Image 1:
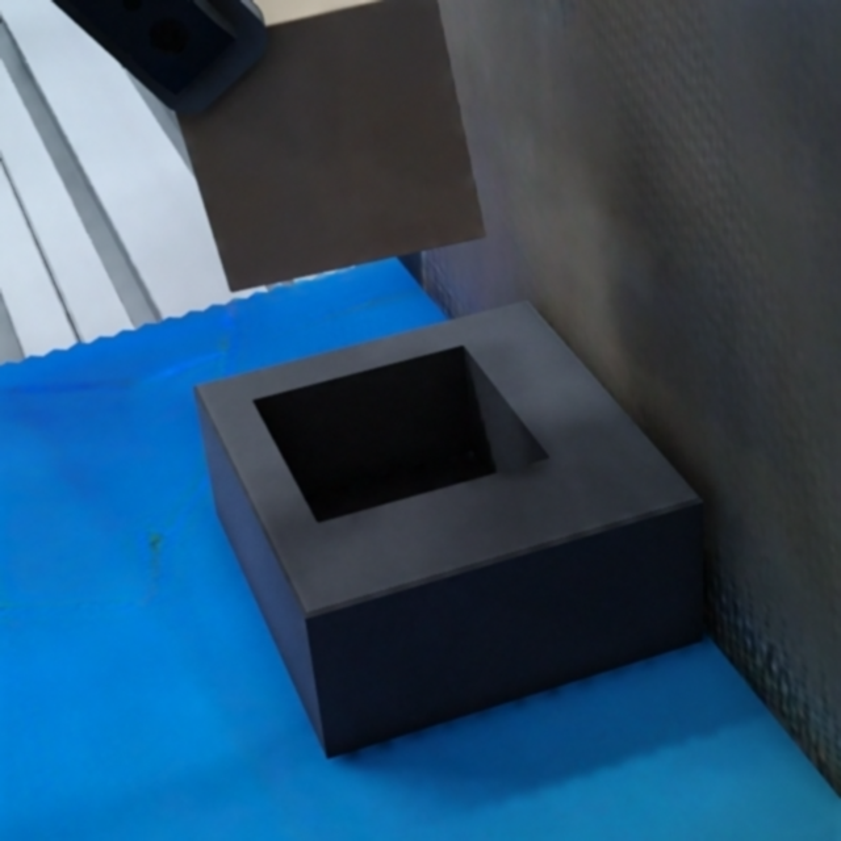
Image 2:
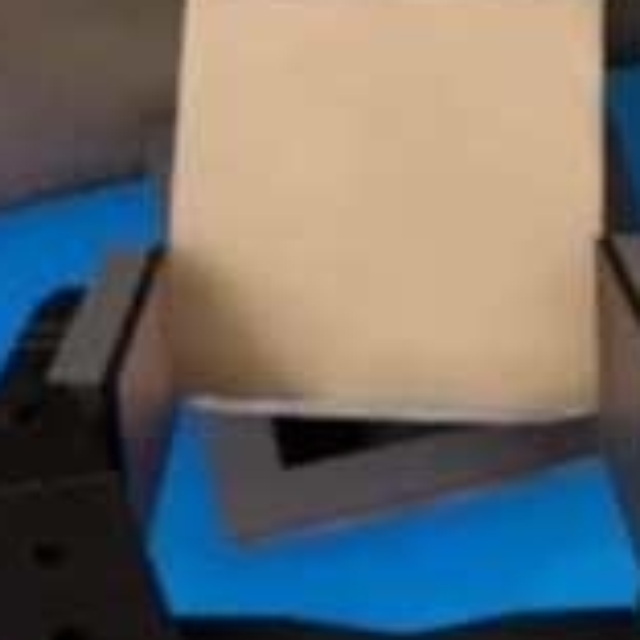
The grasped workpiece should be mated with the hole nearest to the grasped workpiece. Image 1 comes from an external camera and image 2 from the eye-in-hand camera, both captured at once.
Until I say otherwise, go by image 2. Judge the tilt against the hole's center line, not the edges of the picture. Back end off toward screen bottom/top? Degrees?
Toward screen bottom, 7°
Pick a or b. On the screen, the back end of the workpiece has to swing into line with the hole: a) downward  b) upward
b
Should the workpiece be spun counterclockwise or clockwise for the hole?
Counterclockwise
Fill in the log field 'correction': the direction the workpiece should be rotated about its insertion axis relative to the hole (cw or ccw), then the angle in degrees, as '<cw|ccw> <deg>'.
ccw 15
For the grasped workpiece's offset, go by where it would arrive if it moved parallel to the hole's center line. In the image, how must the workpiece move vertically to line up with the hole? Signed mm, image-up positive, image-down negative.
+3.6 mm
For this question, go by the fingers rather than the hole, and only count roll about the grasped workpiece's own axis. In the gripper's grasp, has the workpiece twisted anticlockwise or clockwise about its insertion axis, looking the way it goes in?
Clockwise
